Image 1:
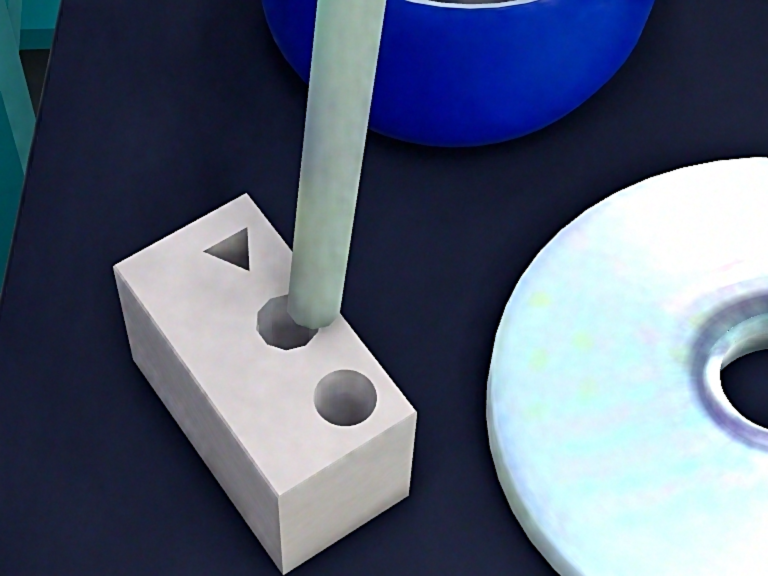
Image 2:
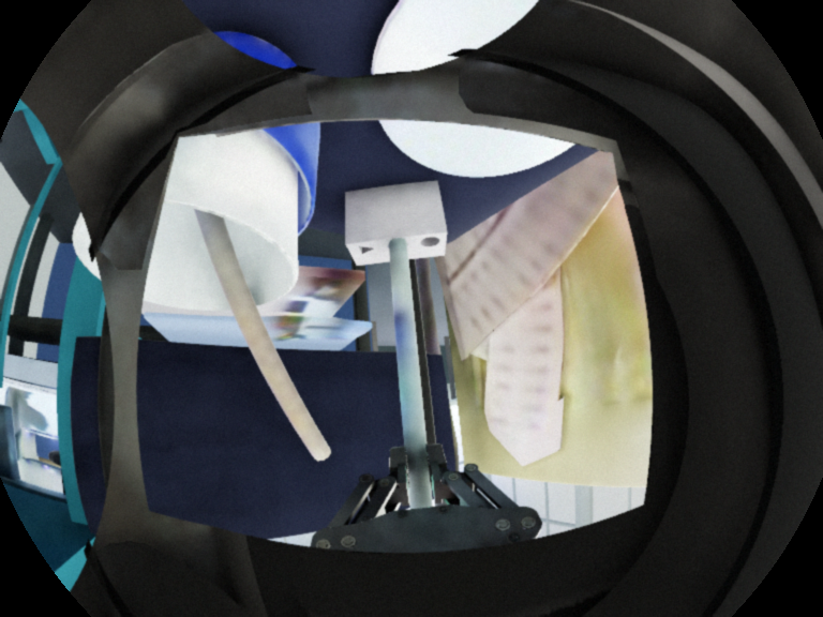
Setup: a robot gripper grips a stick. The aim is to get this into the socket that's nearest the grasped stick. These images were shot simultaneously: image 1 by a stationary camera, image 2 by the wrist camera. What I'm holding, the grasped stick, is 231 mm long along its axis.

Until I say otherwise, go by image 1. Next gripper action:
Tilt the stick's back end 4° left and 3° toward the camera, pivoting on its leading end. Shift the stick 6.2 mm left and 3.1 mm toward the camera. Then slide it straight in.
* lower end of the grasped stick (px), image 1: [313, 306]
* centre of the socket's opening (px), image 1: [287, 321]
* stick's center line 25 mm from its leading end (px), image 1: [321, 245]
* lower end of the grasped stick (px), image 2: [397, 242]
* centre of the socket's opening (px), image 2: [397, 245]
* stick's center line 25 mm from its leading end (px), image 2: [400, 273]
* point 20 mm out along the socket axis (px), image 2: [400, 270]
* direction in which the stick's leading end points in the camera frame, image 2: [-0.09, -0.92, 0.37]
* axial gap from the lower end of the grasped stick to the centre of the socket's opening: 1.6 mm
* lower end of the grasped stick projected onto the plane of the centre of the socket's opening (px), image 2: [397, 240]
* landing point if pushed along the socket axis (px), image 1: [313, 309]

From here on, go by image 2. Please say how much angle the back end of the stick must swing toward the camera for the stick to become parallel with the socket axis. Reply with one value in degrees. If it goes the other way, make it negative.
-6

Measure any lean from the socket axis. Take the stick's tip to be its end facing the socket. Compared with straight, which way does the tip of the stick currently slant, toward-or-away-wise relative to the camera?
Away from the camera

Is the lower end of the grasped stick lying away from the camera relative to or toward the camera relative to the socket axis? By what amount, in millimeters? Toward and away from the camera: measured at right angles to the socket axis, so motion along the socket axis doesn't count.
6.9 mm toward

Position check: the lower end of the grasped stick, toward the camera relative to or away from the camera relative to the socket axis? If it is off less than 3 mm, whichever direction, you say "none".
toward
